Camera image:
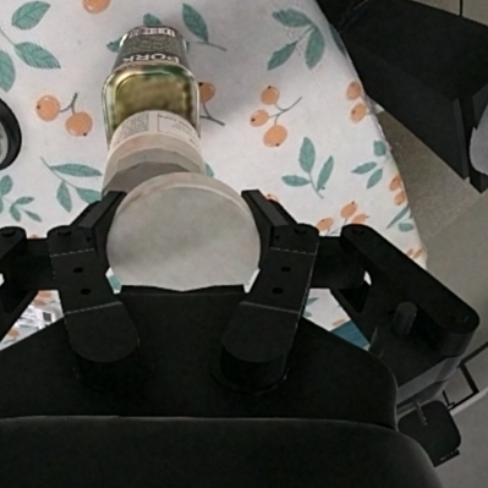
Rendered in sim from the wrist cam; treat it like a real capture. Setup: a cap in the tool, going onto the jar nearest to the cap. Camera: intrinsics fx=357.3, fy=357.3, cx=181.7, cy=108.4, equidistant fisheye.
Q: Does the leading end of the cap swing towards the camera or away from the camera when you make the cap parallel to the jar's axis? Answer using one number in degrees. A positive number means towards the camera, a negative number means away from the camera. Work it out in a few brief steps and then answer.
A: If it were straight, the cap would be seen about 46° from end-on
It's seen about 31° from end-on
Its tail end leans 46 - 31 = 15° towards the camera, so its leading end points away from the camera
Final answer: 15
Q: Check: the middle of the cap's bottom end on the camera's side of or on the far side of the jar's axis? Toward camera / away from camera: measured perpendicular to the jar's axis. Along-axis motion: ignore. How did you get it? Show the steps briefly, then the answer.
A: Leading end at (183, 238), jar at (155, 207)
Gap along the axis ≈ 21.7 mm
Pushed straight on, it lands at (180, 202)
Its miss has a component of 3.9 px towards the camera
Scale that way ≈ 1.75 px/mm
Offset = 3.9 / 1.75 = 2.2 mm
Final answer: Camera's side
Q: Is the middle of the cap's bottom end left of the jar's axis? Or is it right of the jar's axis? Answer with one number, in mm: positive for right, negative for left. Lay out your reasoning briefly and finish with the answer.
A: Leading end at (183, 238), jar at (155, 207)
Gap along the axis ≈ 21.7 mm
Pushed straight on, it lands at (180, 202)
Its miss has a component of 24.6 px right
Scale that way ≈ 2.33 px/mm
Offset = 24.6 / 2.33 = 10.6 mm
Final answer: 10.6
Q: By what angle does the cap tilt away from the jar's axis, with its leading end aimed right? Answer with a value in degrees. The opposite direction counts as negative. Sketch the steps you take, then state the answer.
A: Leading end at (183, 238)
10 mm back along its center line: (183, 252)
If it were straight, that would be at (185, 258)
The difference has a component of 2.0 px left
At about 2.8 px/mm, that's 2.0 / 2.8 = 0.7 mm
Its tail end leans asin(0.7 / 10) = 4° that way, so its leading end points right
Final answer: 4
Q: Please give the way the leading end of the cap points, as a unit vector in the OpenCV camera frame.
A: [0.01, -0.17, 0.99]
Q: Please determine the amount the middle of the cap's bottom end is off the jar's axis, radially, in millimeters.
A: 10.8
